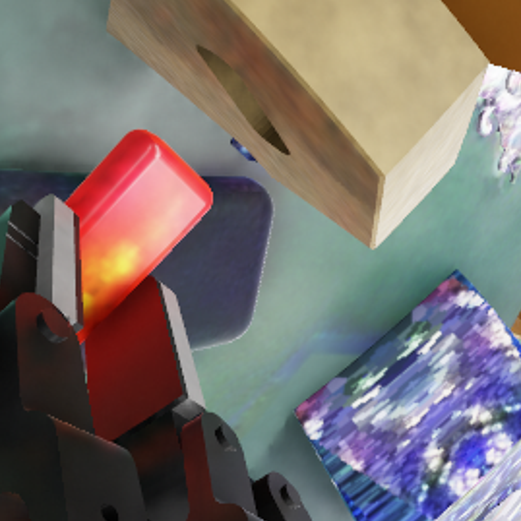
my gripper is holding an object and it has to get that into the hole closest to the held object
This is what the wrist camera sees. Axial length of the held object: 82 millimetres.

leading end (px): [181, 158]
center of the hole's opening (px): [244, 101]
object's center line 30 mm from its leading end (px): [87, 261]
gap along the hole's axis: 17.6 mm
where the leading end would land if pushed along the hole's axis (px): [241, 104]
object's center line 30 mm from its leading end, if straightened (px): [77, 253]

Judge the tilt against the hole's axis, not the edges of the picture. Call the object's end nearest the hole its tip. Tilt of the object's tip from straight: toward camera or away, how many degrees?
Toward, 3°

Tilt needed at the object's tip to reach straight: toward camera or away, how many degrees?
Away, 3°
